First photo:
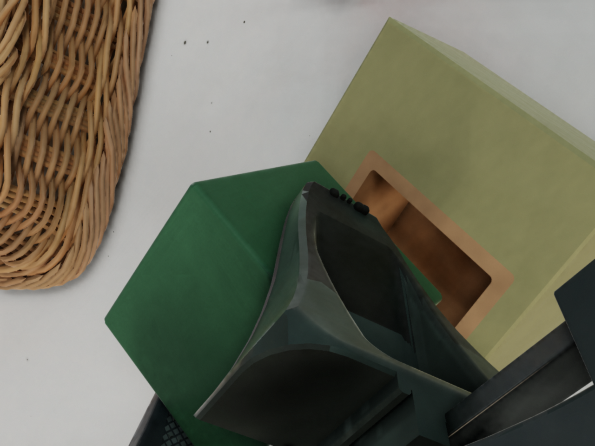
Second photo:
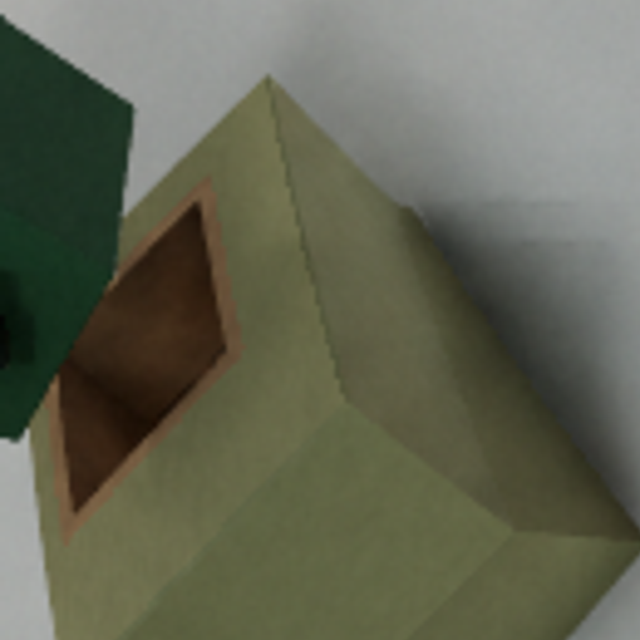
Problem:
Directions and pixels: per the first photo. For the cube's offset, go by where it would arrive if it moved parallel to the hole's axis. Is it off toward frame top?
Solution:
Yes
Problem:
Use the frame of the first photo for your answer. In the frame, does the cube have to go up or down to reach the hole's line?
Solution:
It has to go down in the frame.
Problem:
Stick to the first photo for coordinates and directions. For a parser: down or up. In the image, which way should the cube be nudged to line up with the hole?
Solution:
down
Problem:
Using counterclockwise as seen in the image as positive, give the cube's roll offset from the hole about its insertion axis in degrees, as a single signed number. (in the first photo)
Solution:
-10
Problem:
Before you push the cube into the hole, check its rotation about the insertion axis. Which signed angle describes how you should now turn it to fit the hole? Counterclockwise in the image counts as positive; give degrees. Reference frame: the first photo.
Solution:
+10°
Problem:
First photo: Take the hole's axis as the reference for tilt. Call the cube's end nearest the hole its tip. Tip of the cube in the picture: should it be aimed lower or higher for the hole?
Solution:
lower
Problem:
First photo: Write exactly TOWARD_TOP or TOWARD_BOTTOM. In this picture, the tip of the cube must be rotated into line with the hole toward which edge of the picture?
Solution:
TOWARD_BOTTOM
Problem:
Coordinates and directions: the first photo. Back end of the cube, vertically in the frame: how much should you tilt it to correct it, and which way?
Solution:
14°, up
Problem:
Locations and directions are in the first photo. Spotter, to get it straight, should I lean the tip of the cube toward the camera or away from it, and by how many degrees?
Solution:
Toward the camera, 7°
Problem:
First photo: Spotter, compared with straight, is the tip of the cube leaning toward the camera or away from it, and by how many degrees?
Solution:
Away from the camera, 7°
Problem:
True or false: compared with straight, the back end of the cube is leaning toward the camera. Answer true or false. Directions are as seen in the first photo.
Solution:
true
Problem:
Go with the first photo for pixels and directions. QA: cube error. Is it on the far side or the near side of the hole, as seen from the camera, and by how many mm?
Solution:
Far side, 3.8 mm
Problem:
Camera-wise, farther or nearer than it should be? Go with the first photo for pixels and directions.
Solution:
Farther
